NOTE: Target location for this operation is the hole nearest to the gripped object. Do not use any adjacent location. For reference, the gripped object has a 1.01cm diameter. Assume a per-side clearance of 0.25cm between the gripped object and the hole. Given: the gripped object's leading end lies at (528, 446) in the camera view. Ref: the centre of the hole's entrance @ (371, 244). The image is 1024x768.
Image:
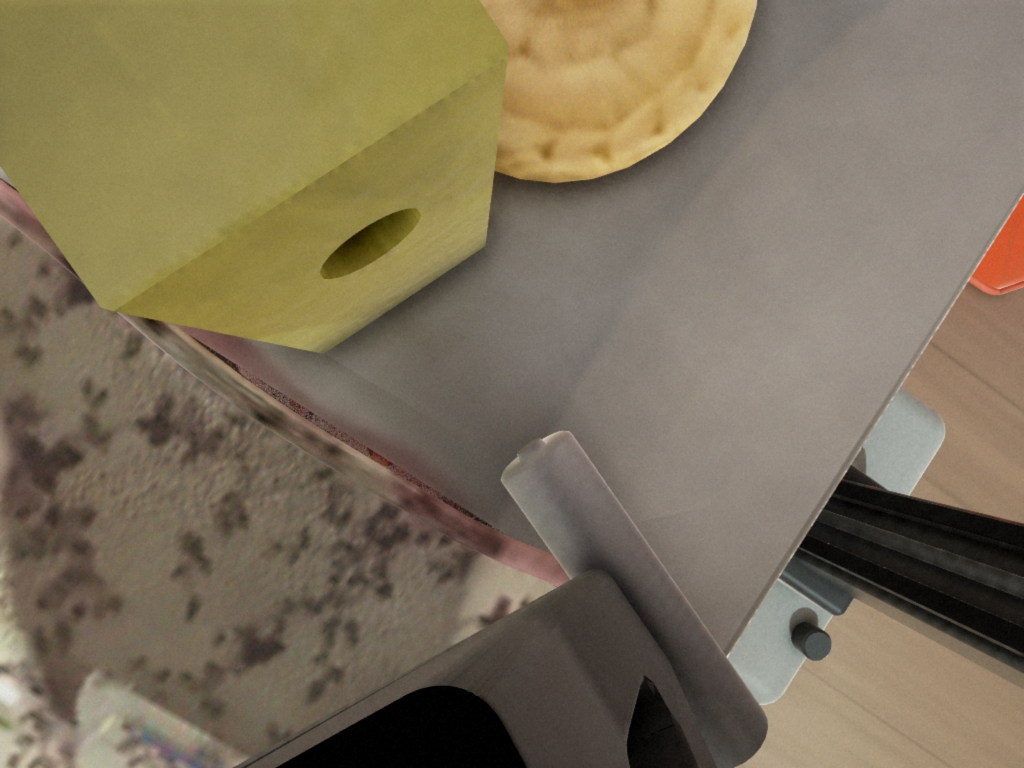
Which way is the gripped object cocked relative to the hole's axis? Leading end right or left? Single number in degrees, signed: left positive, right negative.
1
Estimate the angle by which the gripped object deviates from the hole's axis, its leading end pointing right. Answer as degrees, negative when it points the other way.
-1
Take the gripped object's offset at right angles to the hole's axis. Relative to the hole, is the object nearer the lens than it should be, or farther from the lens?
Nearer
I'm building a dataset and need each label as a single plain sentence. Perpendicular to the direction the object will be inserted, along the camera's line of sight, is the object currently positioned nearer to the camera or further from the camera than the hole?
It is positioned nearer to the camera.
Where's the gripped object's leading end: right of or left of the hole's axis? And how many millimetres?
right, 1.9 mm
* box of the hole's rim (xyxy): [319, 208, 421, 279]
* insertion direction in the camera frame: [-0.56, -0.82, -0.04]
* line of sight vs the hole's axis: 74°
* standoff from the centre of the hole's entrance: 32.0 mm
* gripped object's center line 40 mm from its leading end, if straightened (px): (712, 714)
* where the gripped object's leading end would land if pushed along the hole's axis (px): (375, 222)
